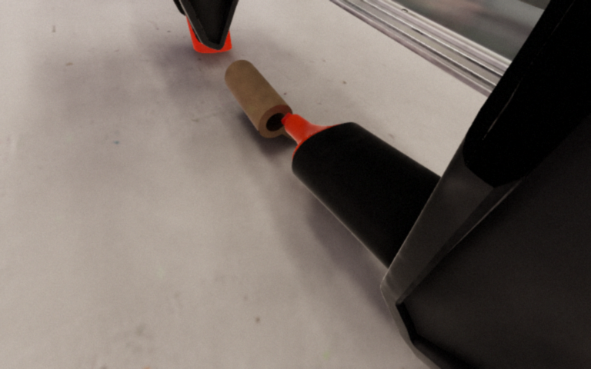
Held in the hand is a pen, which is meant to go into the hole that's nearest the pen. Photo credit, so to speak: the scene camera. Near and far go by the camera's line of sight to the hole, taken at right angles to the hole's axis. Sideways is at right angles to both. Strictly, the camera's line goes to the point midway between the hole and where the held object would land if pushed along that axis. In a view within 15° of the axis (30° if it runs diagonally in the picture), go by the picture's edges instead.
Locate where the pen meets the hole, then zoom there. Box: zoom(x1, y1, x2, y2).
zoom(230, 70, 340, 180)
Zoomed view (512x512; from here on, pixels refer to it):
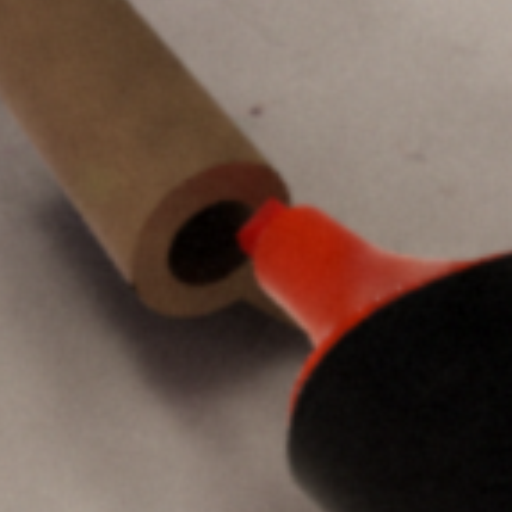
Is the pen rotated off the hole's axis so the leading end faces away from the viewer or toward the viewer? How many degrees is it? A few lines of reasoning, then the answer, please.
If it were straight, the pen would be seen about 49° from end-on
It's seen about 39° from end-on
Its back end leans 49 - 39 = 10° toward the viewer, so its leading end points away from the viewer
Answer: Away, 10 deg
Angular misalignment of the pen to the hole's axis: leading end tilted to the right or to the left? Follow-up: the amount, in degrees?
Left, 8 deg
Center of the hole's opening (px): [214, 244]
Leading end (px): [253, 219]
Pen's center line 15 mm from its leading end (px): [351, 295]
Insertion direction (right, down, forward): [-0.53, -0.75, 0.40]
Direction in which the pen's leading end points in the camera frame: [-0.54, -0.60, 0.58]
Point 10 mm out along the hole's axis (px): [272, 318]
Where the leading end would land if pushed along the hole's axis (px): [248, 214]
